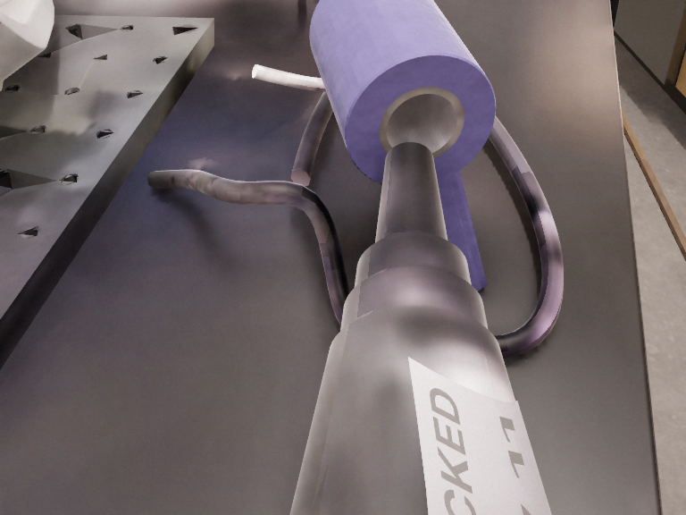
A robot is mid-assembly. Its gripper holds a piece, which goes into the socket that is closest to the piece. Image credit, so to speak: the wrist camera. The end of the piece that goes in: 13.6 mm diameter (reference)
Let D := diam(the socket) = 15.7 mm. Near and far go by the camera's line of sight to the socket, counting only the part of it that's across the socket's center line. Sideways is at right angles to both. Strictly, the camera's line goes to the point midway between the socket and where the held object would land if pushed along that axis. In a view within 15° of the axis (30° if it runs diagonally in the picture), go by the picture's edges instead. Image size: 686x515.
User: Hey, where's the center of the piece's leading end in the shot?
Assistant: (409, 160)
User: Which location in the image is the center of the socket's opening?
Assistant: (421, 126)
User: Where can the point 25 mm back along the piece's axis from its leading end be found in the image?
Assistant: (411, 251)
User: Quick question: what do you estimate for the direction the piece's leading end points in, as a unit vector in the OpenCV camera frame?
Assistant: [0.04, -0.77, 0.64]
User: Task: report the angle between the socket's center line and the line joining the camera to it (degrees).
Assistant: 37
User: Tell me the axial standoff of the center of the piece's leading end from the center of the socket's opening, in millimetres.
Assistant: 8.7
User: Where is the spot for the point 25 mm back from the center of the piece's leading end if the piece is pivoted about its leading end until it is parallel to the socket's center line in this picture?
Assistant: (445, 238)
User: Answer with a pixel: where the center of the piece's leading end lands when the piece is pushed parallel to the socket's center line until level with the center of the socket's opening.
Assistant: (398, 137)
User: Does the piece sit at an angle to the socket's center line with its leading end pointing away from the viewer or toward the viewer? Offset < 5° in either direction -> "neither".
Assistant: neither
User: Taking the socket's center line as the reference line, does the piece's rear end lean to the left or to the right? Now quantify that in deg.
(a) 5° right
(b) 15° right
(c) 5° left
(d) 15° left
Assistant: d
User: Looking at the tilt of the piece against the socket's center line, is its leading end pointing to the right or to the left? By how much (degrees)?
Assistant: 15° right
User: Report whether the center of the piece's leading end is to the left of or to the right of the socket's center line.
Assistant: Left
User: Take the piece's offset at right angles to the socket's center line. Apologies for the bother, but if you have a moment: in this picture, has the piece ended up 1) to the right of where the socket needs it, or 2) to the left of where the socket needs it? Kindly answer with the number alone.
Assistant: 2
